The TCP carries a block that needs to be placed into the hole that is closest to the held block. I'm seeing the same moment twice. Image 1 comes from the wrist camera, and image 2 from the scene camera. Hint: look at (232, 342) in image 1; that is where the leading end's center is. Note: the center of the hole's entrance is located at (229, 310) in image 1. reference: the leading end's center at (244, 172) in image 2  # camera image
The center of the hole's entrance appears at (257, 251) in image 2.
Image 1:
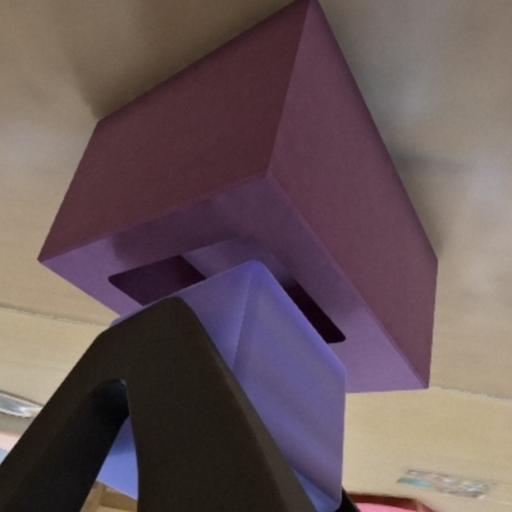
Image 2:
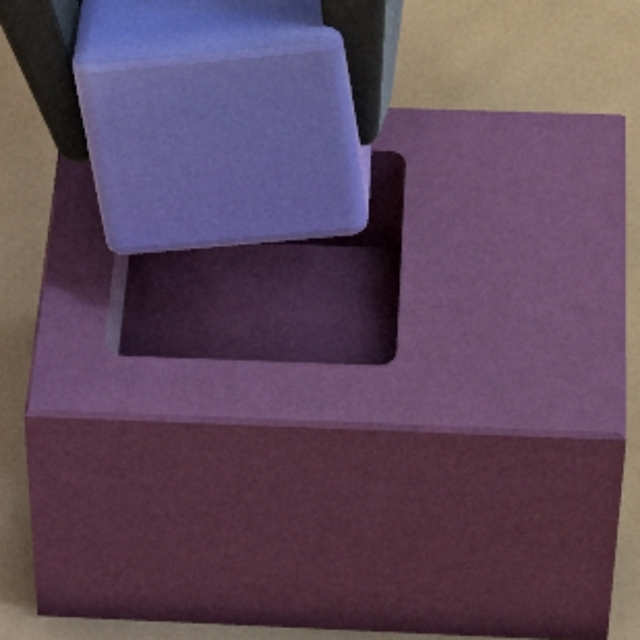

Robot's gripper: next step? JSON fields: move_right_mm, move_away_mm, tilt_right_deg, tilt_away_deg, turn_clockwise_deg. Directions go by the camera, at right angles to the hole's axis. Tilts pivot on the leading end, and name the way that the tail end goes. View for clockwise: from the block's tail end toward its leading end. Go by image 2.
{"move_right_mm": 1.4, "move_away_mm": -4.3, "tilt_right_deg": 7, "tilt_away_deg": -10, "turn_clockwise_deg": 1}
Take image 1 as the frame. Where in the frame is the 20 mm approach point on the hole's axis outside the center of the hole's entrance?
(203, 412)
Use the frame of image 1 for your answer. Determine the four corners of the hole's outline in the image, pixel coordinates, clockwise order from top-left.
(102, 277), (253, 232), (349, 341), (215, 357)
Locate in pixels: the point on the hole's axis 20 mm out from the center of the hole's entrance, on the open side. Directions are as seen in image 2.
(257, 121)
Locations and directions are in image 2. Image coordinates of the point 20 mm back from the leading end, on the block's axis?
(219, 19)
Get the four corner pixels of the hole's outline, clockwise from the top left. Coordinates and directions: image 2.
(127, 142), (406, 151), (396, 366), (103, 355)
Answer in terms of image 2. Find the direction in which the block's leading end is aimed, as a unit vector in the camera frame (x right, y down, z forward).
[0.19, 0.78, 0.59]
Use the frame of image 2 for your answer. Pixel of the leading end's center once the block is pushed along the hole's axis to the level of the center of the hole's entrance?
(244, 223)
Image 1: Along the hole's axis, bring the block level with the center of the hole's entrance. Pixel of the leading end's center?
(242, 301)
